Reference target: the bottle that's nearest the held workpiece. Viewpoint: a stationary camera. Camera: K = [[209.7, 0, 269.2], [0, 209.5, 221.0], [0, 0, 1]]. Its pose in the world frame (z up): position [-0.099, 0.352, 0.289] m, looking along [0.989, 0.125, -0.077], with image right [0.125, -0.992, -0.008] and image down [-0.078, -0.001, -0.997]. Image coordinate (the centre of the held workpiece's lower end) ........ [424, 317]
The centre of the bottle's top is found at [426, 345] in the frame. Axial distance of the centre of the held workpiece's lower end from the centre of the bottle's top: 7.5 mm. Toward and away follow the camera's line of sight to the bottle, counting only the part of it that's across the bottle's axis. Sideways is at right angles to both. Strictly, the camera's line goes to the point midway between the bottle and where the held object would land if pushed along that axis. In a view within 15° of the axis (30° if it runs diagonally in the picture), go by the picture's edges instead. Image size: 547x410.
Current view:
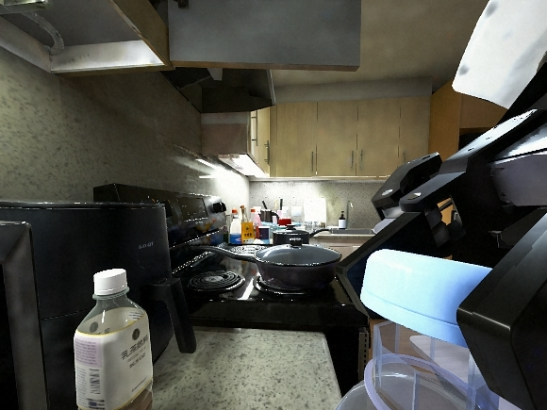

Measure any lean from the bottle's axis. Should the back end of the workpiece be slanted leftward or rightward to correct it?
It should be slanted leftward.

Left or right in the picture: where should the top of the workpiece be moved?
Left

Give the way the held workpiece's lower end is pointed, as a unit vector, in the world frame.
[-0.13, 0.17, -0.98]

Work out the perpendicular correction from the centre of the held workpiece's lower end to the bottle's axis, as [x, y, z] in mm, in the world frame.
[-0.7, -0.6, 0.0]

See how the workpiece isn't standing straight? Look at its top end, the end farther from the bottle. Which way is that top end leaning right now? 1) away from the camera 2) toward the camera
1
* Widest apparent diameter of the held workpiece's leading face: 163 px
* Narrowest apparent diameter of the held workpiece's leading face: 28 px
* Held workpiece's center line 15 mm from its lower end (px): [432, 263]
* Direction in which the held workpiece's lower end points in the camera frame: [-0.18, 0.98, -0.03]
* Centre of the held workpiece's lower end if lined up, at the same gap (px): [428, 318]
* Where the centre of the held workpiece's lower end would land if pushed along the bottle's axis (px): [422, 343]
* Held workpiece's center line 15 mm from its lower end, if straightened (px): [426, 263]
